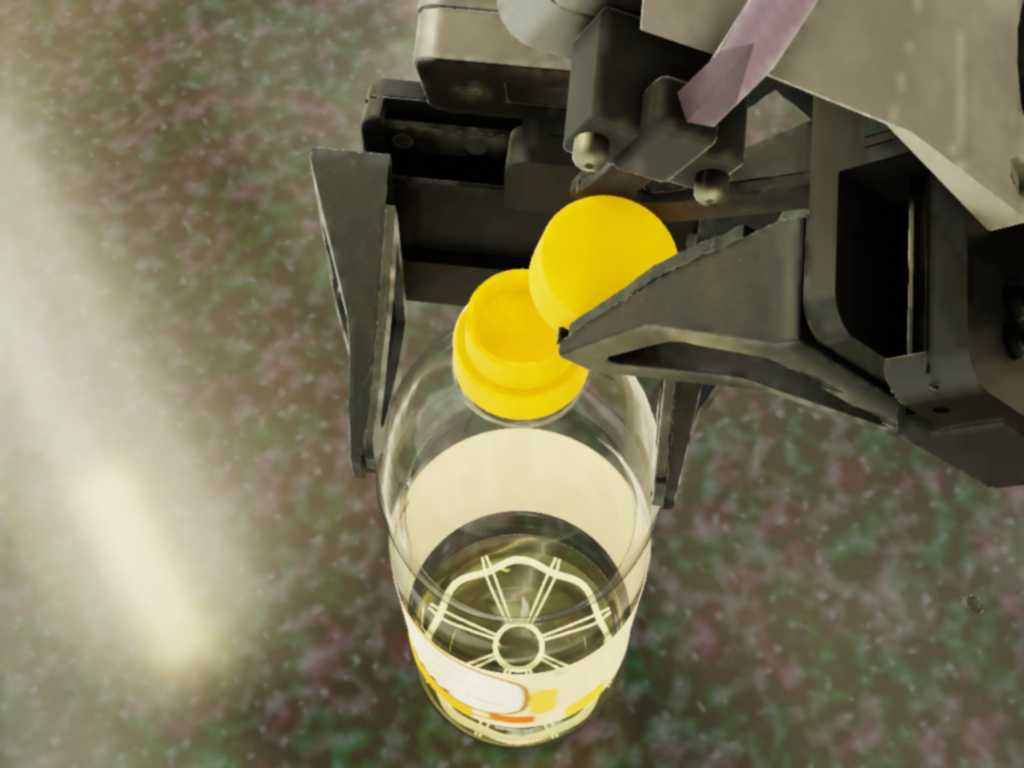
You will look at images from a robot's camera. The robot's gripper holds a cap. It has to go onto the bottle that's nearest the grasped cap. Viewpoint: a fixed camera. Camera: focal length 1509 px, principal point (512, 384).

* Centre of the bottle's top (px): (521, 316)
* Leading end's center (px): (597, 282)
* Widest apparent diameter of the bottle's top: 114 px
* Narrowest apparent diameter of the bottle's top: 100 px
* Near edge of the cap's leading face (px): (594, 348)
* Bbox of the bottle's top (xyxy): [465, 267, 578, 367]
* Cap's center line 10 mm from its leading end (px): (608, 263)
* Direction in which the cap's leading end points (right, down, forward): [-0.16, 0.31, 0.94]
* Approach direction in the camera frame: [0.01, 0.43, 0.90]
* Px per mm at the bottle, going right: 4.5
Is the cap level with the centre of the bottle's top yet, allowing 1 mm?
No
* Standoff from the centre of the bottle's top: 21 mm
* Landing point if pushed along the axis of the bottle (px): (593, 329)
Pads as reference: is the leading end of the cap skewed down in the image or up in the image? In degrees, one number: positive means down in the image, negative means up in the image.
0
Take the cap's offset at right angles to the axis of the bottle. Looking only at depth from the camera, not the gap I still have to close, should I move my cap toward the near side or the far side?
Toward the far side.
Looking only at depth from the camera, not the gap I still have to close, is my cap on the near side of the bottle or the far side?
It's on the near side.
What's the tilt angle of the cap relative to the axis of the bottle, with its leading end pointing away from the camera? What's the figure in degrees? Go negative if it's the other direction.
6
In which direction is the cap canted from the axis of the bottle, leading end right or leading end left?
Left
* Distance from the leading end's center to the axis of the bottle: 16 mm
